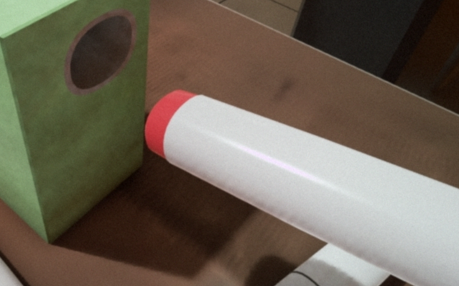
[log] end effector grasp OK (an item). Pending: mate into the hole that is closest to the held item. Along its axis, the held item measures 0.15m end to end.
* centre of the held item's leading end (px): (164, 119)
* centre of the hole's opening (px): (102, 53)
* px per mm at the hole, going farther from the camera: 2.6
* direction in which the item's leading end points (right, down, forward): [-0.77, -0.34, 0.54]
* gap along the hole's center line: 21.2 mm
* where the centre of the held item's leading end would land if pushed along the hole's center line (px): (94, 72)
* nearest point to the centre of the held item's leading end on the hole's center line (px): (175, 98)
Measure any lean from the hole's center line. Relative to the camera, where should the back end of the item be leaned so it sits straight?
Away from the camera
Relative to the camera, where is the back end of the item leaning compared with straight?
Toward the camera
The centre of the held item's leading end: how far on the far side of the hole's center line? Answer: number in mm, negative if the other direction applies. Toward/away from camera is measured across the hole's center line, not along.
+1.3
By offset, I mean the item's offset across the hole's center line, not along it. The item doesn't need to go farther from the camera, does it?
No, it doesn't.
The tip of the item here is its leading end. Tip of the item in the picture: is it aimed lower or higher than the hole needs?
lower
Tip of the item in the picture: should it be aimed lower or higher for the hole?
higher
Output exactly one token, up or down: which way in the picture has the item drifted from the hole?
down
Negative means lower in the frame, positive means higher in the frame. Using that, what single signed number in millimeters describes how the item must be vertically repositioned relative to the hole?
+4.8 mm
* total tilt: 11 deg
